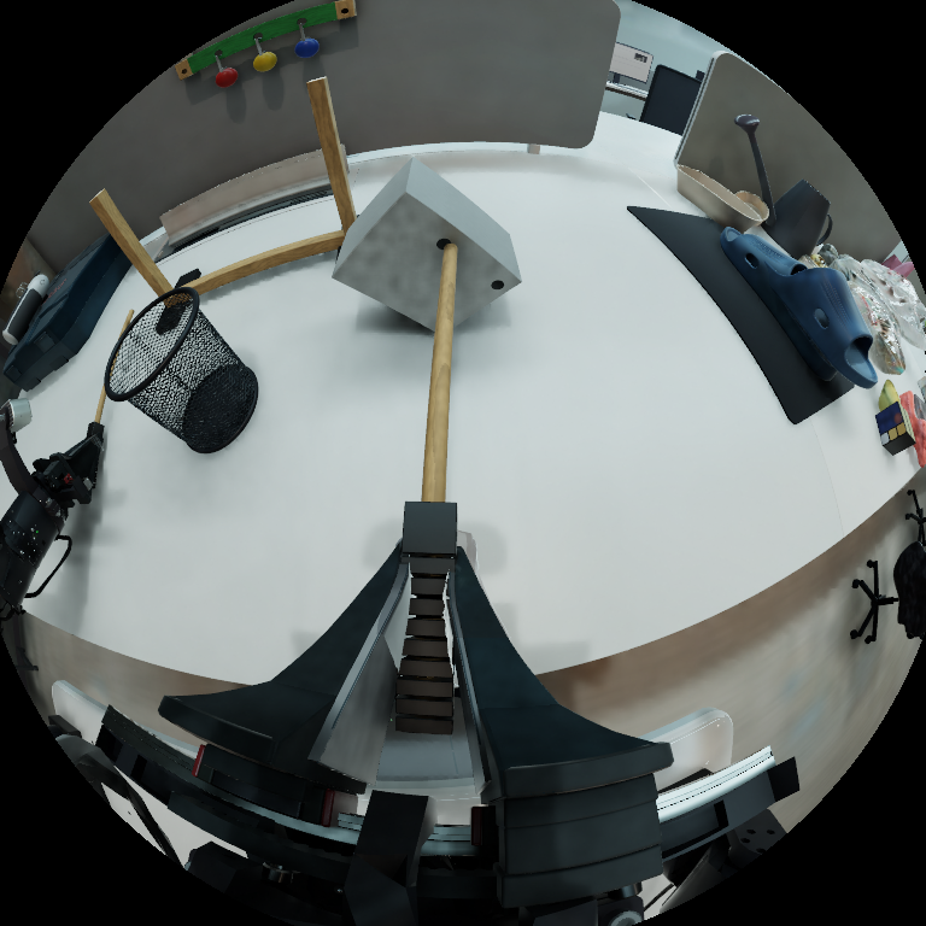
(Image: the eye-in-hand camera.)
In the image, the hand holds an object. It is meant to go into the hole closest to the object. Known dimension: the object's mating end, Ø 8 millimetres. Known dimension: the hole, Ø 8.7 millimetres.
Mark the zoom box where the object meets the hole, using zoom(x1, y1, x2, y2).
zoom(380, 170, 510, 300)
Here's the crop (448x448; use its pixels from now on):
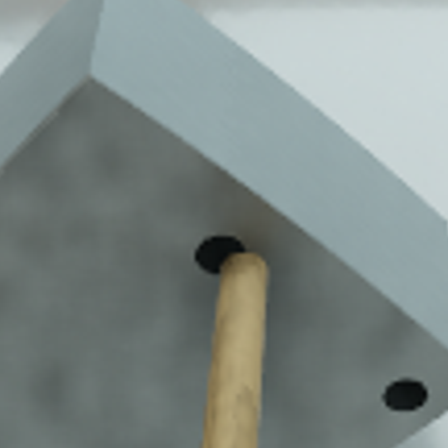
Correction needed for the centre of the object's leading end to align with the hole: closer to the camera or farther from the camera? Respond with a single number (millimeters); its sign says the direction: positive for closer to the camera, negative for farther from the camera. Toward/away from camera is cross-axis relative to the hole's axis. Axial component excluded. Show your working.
Leading end at (244, 268), hole at (220, 255)
Gap along the axis ≈ 0.6 mm
Pushed straight in, it lands at (244, 266)
Its miss has a component of 11.8 px farther from the camera
Scale that way ≈ 4.54 px/mm
Offset = 11.8 / 4.54 = 2.6 mm
=> 2.6
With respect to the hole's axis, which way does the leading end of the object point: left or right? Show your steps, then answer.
Leading end at (244, 268)
30 mm back along its center line: (236, 359)
If it were straight, that would be at (249, 371)
The difference has a component of 12.2 px left
At about 6.48 px/mm, that's 12.2 / 6.48 = 1.9 mm
Its tail end leans asin(1.9 / 30) = 4° that way, so its leading end points right
=> Right
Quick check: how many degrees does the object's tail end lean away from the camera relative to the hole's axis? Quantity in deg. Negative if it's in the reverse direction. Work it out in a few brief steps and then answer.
Leading end at (244, 268)
30 mm back along its center line: (236, 359)
If it were straight, that would be at (249, 371)
The difference has a component of 11.3 px closer to the camera
At about 4.8 px/mm, that's 11.3 / 4.8 = 2.4 mm
Its tail end leans asin(2.4 / 30) = 5° that way, so its leading end points farther from the camera
=> -5
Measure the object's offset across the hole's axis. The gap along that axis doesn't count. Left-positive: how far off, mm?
-4.0 mm
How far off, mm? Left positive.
-4.0 mm
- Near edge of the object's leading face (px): (244, 249)
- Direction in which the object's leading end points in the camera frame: [0.02, -0.91, 0.41]
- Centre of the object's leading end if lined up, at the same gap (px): (220, 257)
